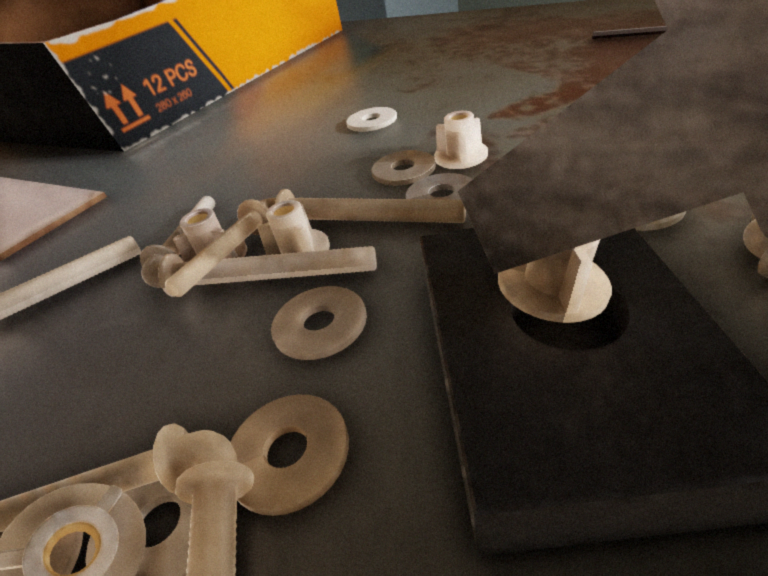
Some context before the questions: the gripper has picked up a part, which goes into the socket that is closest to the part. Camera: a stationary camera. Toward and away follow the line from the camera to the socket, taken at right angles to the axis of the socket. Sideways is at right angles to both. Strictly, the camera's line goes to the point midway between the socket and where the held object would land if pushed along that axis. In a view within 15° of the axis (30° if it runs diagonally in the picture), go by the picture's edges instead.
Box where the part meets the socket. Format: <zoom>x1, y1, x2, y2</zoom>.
<zoom>440, 160, 720, 440</zoom>
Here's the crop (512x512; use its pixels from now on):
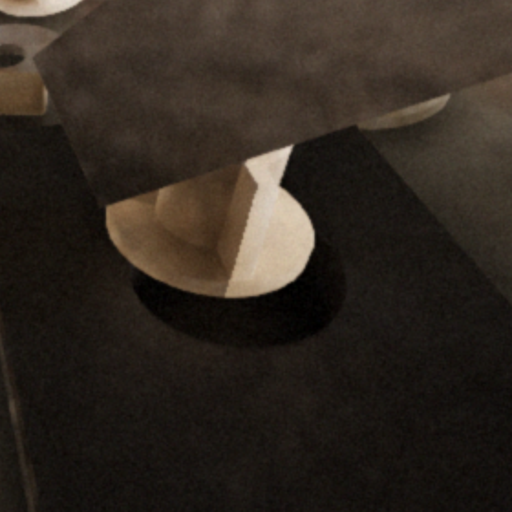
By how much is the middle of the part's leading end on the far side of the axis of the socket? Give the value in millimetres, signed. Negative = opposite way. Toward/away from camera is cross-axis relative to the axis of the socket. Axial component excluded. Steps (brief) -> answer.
Lower end at [204, 230], socket at [233, 271]
Gap along the axis ≈ 4.1 mm
Pushed straight in, it lands at [201, 254]
Its miss has a component of 12.8 px away from the camera
Scale that way ≈ 5.52 px/mm
Offset = 12.8 / 5.52 = 2.3 mm
Answer: 2.3
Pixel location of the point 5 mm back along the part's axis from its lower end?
[213, 198]
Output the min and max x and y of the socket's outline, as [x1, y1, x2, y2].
[129, 206, 346, 347]
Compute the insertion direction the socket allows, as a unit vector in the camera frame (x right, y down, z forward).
[0.17, 0.75, 0.64]
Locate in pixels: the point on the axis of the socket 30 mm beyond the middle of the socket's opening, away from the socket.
[263, 53]
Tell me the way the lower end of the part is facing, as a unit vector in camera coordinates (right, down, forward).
[0.02, 0.75, 0.66]
